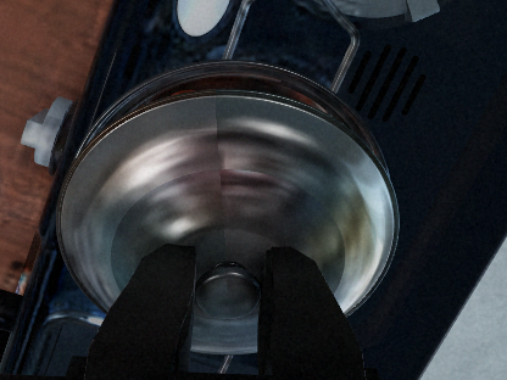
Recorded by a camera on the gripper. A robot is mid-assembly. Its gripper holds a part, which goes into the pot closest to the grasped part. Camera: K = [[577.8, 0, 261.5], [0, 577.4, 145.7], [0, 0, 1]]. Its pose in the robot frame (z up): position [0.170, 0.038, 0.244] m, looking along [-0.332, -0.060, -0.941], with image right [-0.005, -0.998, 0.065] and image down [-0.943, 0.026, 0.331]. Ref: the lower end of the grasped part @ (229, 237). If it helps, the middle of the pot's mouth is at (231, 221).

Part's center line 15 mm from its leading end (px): (228, 275)
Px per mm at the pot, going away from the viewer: 2.9
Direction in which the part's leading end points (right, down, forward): [-0.03, -0.53, 0.85]
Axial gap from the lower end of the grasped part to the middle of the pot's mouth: 14 mm
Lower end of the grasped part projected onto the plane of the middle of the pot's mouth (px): (228, 215)
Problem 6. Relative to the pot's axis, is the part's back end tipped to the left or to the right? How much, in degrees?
2° left
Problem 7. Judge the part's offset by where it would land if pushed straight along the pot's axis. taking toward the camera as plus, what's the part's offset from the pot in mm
+2 mm
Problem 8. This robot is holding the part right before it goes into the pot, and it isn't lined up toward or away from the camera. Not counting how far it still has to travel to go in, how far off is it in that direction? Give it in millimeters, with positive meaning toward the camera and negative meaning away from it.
+2 mm
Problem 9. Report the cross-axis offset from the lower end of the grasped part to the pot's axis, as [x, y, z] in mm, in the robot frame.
[-2.1, -0.7, 0.0]
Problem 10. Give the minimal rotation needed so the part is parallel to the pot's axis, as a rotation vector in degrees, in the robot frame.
[2, 12, 0]
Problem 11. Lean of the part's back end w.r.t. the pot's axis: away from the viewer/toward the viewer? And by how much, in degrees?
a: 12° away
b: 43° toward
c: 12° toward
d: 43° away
a
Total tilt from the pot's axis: 13°
